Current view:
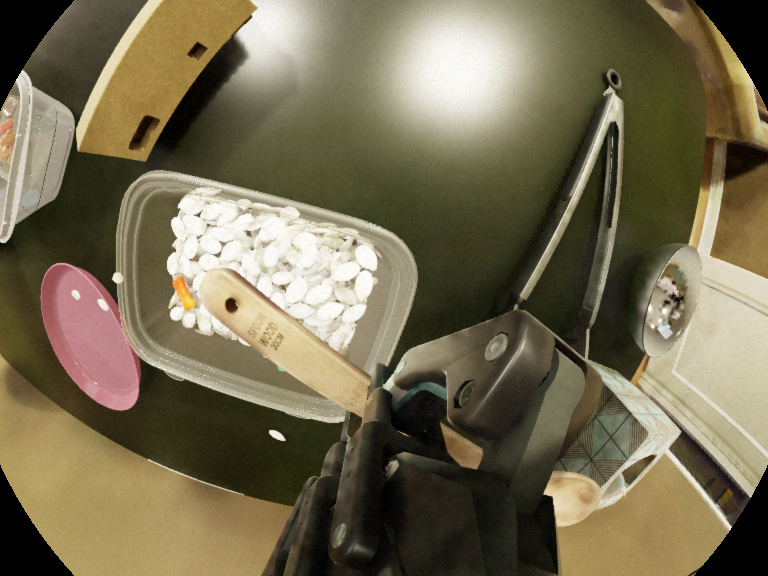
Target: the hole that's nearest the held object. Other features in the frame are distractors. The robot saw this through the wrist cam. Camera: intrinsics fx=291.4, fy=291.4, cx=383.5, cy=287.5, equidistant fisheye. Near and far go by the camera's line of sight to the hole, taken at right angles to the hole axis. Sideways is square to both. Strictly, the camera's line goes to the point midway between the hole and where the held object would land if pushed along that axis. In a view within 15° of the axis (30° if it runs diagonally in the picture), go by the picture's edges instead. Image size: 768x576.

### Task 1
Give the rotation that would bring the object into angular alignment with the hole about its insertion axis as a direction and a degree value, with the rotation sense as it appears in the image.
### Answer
anticlockwise 9 deg
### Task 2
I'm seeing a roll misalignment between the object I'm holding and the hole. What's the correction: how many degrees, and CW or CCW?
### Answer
9° CCW
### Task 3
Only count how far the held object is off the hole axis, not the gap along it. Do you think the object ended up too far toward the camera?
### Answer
No
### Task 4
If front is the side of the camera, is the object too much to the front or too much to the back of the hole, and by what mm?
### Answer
Too much to the back, 3 mm.
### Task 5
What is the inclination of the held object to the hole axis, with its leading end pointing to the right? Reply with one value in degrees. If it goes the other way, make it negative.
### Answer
-15
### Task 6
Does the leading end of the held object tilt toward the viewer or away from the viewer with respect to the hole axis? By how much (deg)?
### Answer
0°
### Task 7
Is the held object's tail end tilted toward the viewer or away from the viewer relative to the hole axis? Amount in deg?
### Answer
0°
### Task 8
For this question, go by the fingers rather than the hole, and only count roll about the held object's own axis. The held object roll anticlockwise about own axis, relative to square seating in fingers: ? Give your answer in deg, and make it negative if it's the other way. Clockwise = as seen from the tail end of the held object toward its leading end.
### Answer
2
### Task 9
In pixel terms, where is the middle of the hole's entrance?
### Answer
(143, 134)
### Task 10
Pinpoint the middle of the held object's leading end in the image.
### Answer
(206, 278)
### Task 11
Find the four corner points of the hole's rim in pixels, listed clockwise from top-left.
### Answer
(144, 114), (161, 119), (143, 152), (126, 149)
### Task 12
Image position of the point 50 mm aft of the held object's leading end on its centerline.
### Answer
(285, 342)
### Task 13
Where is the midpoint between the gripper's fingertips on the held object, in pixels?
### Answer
(380, 392)
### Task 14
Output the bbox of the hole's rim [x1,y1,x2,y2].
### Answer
[126, 114, 161, 152]
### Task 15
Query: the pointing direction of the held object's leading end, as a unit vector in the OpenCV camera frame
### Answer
[-0.81, -0.58, -0.06]
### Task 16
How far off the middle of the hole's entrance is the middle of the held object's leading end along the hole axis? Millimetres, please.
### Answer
125 mm
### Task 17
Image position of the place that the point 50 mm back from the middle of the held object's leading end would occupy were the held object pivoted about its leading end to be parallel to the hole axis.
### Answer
(265, 363)
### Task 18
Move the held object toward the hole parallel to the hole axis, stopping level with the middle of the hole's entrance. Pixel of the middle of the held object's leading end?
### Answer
(137, 141)
